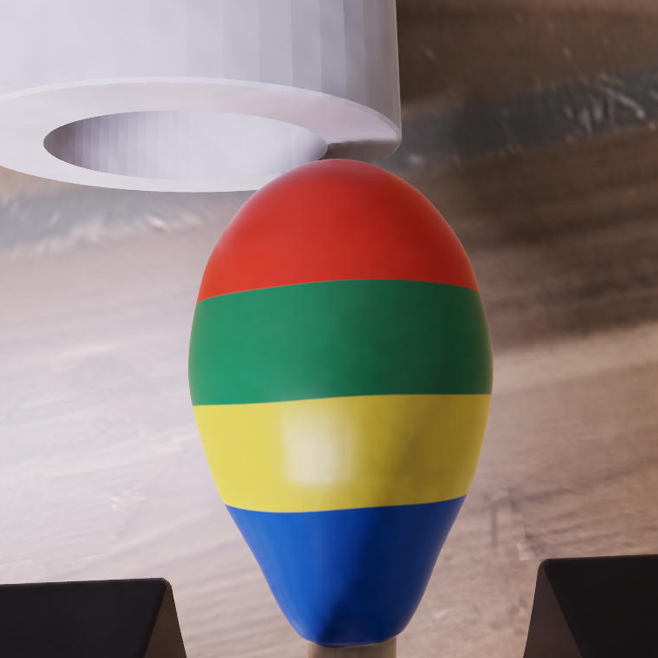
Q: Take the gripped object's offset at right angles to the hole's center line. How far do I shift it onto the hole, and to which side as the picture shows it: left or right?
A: 29.0 mm to the left

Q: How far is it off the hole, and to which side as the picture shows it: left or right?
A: 29.0 mm to the right

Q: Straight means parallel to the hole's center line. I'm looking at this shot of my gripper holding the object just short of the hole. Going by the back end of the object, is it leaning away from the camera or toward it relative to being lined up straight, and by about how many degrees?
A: Toward the camera, 6°

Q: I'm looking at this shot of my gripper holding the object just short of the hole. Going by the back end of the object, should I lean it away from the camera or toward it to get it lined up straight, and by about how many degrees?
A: Away from the camera, 6°

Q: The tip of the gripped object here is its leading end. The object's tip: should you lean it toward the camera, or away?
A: toward
